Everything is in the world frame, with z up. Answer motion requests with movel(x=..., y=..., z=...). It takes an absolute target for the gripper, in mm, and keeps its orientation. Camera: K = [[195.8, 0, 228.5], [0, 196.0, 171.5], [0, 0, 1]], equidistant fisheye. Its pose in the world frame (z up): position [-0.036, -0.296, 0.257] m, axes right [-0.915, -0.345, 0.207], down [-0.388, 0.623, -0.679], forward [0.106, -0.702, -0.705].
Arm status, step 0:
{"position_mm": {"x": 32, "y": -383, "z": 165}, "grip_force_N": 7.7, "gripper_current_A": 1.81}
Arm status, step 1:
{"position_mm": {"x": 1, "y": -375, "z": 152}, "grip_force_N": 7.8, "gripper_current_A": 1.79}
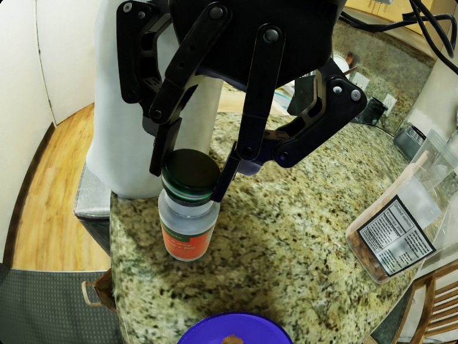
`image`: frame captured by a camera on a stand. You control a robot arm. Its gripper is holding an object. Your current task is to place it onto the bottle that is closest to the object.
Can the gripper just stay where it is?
movel(x=1, y=-375, z=152)
